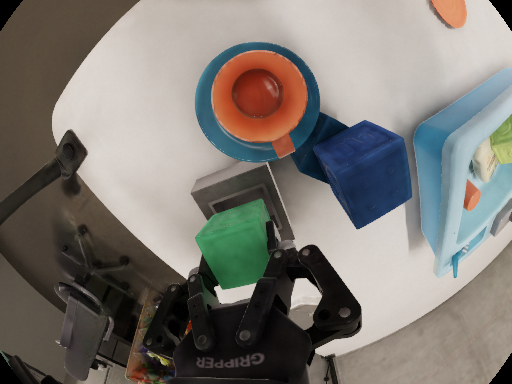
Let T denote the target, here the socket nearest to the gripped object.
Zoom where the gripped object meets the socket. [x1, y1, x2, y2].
[140, 140, 320, 320]
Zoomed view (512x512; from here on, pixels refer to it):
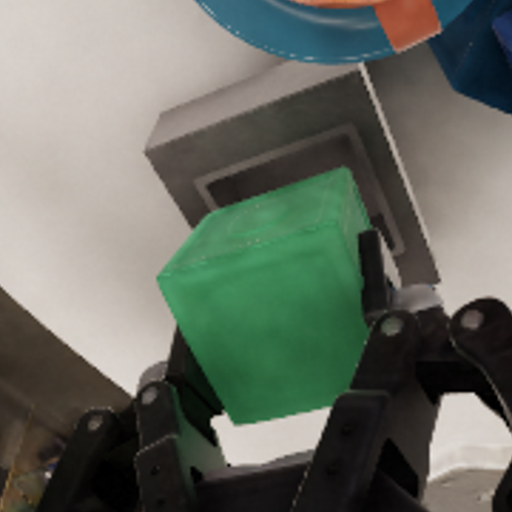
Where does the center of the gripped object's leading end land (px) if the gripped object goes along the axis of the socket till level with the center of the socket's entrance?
x=303, y=220
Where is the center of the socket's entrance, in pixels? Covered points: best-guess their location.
x=304, y=218
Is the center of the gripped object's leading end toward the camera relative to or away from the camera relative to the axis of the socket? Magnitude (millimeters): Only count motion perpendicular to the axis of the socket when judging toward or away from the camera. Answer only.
Away, 1.0 mm
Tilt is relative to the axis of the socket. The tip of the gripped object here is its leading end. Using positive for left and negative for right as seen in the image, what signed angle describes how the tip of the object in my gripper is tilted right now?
-7.8°
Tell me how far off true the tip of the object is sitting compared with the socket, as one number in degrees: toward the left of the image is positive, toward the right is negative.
-7.8°
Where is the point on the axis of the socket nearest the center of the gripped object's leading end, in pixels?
x=304, y=256
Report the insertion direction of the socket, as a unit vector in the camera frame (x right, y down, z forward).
[-0.04, -0.50, 0.86]
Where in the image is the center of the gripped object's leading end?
x=303, y=258
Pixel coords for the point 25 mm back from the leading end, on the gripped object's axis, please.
x=292, y=290
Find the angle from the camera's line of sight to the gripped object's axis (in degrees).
25.0°
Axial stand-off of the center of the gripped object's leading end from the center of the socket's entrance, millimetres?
22.1 mm
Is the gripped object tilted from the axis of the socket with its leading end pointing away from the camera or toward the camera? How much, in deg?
Away, 17.0°
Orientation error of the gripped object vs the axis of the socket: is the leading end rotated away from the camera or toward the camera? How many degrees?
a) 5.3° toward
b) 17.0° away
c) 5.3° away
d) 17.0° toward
b
